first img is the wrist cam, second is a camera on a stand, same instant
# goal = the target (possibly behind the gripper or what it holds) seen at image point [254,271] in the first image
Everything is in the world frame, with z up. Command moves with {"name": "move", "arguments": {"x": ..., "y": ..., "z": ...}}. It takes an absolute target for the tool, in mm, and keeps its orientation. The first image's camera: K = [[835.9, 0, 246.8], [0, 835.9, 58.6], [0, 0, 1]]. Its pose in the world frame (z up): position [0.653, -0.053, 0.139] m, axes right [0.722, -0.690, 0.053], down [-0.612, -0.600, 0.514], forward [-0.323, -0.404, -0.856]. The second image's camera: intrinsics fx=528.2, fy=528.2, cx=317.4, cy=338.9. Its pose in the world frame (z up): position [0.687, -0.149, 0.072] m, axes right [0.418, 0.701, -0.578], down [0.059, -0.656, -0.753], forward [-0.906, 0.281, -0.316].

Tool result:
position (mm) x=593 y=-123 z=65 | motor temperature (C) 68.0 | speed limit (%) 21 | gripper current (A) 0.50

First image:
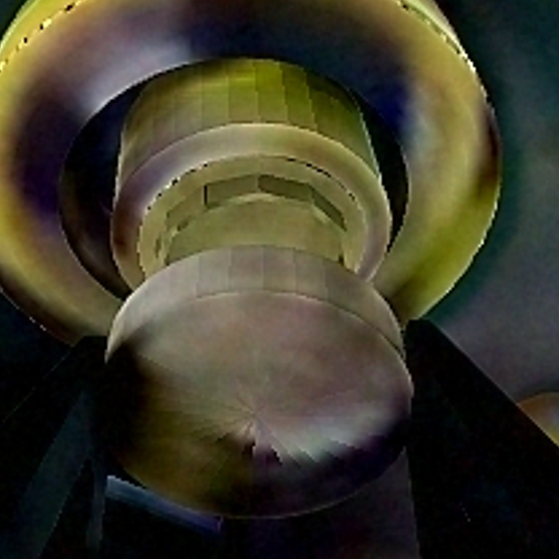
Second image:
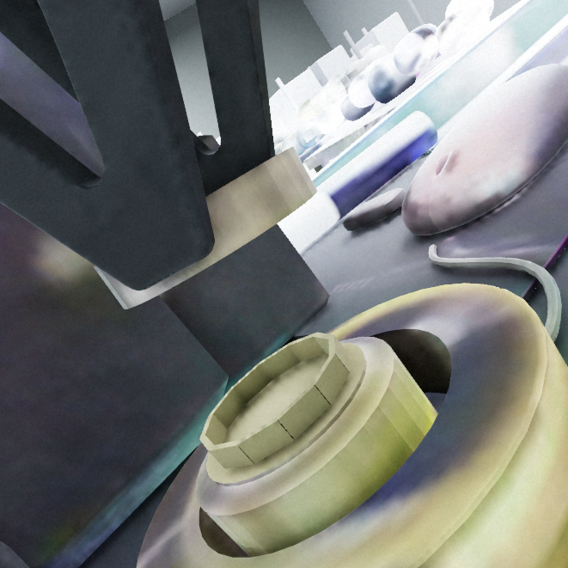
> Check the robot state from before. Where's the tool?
x=593 y=-123 z=65
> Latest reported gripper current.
0.50 A
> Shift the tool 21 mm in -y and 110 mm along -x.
{"name": "move", "arguments": {"x": 483, "y": -144, "z": 65}}
